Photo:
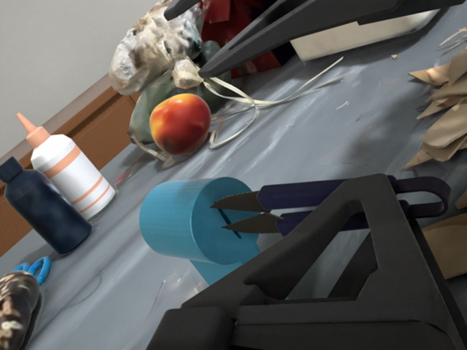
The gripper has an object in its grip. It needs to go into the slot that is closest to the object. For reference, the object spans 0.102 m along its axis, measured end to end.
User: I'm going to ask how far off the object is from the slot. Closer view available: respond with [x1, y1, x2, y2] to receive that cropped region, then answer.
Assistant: [130, 120, 340, 330]
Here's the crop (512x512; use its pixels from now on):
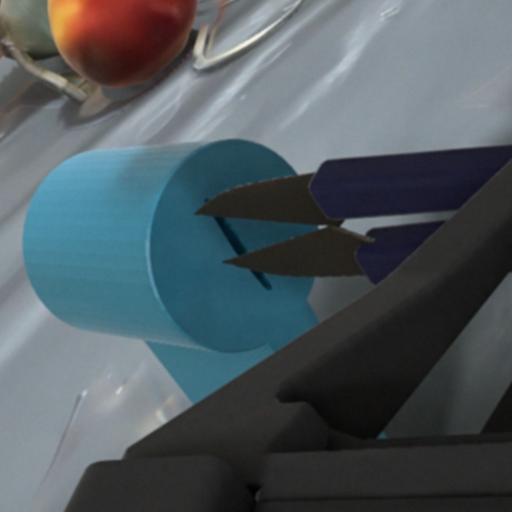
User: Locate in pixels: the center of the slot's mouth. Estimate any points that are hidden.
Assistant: [238, 245]
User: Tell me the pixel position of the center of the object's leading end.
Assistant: [207, 238]
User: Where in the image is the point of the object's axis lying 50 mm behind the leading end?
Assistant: [436, 217]
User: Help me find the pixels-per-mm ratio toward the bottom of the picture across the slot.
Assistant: 5.3
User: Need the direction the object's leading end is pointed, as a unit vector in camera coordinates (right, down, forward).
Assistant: [-0.74, 0.12, 0.67]
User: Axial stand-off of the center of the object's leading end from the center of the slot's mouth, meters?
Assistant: 0.0023 m
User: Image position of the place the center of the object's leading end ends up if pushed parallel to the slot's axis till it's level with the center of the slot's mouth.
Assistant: [200, 237]
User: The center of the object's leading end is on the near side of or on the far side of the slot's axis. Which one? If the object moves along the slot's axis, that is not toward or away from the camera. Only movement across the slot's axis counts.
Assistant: near side
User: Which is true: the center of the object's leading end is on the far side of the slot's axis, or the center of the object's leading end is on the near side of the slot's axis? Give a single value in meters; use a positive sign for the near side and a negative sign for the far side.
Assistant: 0.0087
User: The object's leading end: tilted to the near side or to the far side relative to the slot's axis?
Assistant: near side
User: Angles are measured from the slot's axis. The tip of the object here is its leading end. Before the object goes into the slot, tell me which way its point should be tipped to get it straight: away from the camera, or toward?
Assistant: Away
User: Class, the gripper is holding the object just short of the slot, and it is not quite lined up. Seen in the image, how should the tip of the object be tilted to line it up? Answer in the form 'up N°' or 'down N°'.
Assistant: up 5°
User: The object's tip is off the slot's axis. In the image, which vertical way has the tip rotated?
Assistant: Down
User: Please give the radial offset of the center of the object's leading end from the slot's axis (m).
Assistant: 0.0088 m
